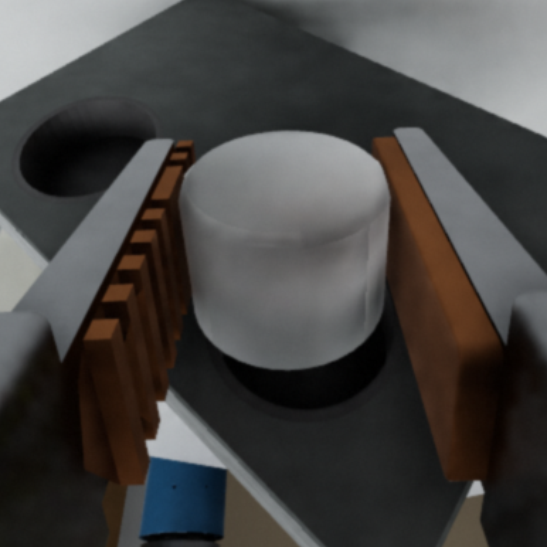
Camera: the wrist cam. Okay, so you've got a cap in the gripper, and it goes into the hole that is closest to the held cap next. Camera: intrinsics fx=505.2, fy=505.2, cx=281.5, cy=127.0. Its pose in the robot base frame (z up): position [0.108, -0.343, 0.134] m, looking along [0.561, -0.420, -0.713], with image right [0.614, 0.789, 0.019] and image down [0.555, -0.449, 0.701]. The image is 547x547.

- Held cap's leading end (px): [288, 289]
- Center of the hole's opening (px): [303, 311]
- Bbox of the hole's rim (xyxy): [214, 235, 394, 409]
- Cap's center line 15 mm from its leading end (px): [284, 197]
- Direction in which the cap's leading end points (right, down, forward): [0.04, 0.90, 0.43]
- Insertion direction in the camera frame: [0.03, 0.71, 0.70]
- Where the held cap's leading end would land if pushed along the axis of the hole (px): [289, 315]
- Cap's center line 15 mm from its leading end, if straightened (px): [285, 226]
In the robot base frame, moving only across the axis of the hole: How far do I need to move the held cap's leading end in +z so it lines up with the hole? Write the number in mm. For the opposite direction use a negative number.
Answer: -1
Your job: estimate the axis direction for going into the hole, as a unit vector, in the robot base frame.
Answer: [0.81, -0.59, 0.00]
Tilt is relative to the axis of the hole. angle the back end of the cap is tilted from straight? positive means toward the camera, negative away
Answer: -19°
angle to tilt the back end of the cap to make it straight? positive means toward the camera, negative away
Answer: +19°
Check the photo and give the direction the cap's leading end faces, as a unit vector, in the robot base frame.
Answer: [0.76, -0.56, 0.32]
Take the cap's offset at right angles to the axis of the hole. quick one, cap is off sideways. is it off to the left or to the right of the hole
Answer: to the left
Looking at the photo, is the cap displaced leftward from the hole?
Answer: Yes
